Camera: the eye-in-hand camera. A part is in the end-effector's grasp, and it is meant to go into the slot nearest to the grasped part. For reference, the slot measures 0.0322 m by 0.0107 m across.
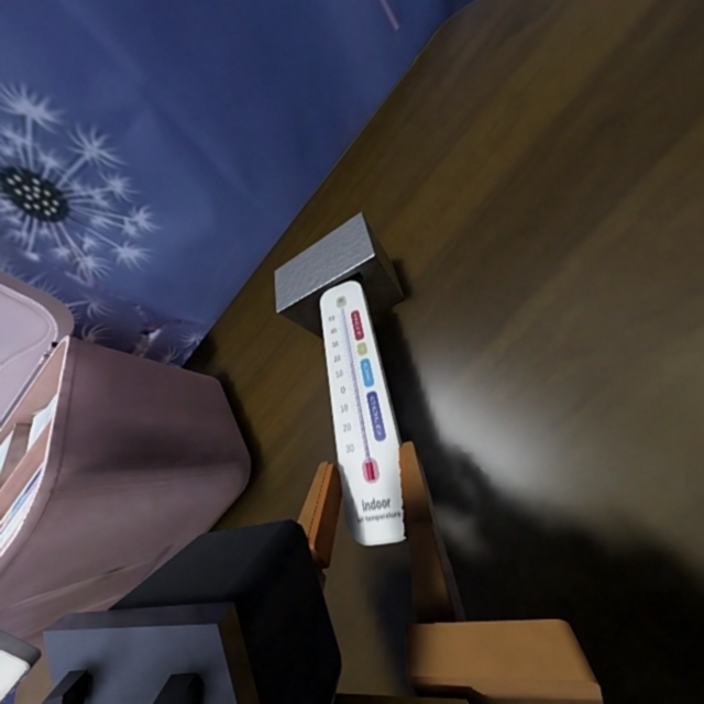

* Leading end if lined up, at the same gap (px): (343, 288)
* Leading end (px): (340, 288)
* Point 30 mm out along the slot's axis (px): (349, 320)
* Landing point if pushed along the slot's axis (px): (340, 286)
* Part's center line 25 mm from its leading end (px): (345, 316)

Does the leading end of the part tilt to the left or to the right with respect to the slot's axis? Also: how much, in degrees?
1 degree right
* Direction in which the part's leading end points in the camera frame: [-0.15, -0.85, 0.51]
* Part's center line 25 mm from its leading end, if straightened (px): (346, 317)

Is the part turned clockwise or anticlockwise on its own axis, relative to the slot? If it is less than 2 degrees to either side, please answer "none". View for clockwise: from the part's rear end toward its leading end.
Clockwise

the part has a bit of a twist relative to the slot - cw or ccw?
cw
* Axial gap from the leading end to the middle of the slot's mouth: 0.002 m
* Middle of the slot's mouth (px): (342, 286)

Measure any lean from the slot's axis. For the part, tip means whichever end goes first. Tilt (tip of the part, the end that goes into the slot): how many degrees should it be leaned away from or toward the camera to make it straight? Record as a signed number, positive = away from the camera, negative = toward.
-4°

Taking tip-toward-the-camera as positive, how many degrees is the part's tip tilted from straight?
-4 degrees
